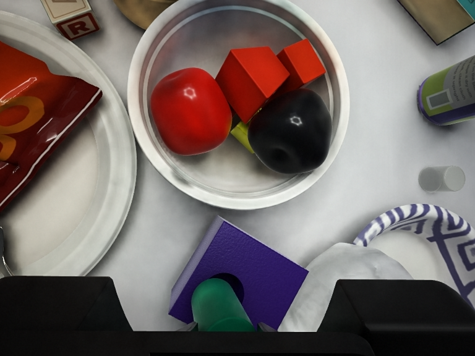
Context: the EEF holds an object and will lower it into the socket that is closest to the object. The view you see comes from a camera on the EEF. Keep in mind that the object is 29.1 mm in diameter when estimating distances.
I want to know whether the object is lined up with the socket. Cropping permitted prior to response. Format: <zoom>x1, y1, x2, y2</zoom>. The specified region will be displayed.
<zoom>150, 240, 250, 340</zoom>
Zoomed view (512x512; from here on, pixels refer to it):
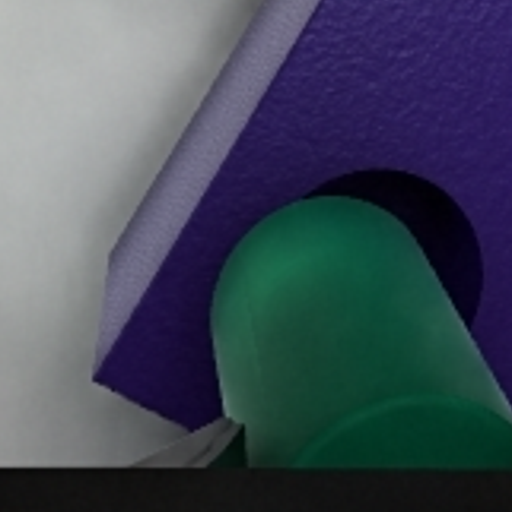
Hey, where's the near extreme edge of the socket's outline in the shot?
[340, 174]
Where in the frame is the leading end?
[322, 305]
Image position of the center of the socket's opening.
[372, 282]
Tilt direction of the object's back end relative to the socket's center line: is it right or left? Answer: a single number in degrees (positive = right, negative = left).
+2.1
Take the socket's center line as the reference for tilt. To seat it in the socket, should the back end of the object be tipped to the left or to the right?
left
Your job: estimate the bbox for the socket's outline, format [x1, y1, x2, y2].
[259, 168, 482, 397]
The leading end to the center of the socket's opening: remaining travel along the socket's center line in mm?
1.5 mm
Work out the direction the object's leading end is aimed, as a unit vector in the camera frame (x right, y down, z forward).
[-0.22, 0.01, 0.98]
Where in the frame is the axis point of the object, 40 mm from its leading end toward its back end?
[375, 457]
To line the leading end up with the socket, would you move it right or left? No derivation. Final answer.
Right
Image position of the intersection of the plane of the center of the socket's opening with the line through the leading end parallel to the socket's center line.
[321, 301]
